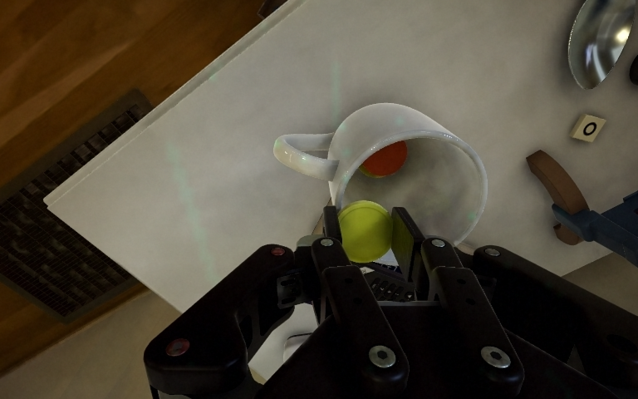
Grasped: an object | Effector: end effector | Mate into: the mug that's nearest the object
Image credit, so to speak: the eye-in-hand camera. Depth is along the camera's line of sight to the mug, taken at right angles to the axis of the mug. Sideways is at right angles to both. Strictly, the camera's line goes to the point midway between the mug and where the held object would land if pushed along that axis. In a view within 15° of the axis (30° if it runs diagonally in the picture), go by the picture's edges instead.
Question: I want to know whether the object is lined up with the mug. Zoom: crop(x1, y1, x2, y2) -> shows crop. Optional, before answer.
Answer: crop(210, 10, 590, 390)
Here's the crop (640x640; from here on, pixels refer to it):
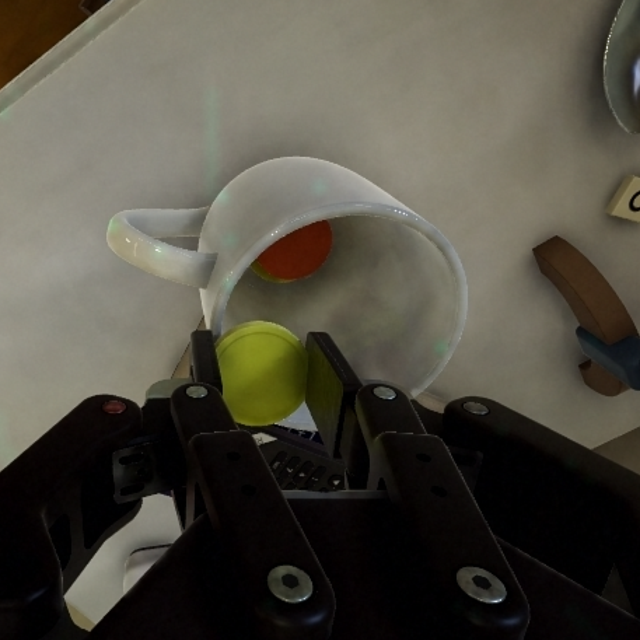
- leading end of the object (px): (256, 371)
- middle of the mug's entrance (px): (339, 330)
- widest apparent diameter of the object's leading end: 104 px
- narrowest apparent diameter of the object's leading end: 97 px
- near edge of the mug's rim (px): (296, 228)
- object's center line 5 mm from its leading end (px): (259, 376)
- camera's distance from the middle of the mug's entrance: 18.1 cm
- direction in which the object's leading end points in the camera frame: [-0.04, -0.23, 0.97]
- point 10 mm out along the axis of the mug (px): (349, 346)
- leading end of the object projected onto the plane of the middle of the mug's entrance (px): (253, 361)
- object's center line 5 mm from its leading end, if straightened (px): (259, 379)
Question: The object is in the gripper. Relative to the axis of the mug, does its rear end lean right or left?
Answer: right
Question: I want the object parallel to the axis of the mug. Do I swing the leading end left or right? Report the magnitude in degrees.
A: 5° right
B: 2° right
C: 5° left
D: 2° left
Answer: A
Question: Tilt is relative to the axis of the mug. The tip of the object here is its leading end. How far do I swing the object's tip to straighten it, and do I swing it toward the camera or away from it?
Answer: 13°, toward the camera
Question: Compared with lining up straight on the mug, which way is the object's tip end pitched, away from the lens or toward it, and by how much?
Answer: Away from the lens, 13°
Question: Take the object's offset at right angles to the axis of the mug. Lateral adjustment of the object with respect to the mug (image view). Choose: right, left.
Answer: Right
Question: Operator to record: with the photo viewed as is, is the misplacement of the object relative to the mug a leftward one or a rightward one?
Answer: Leftward
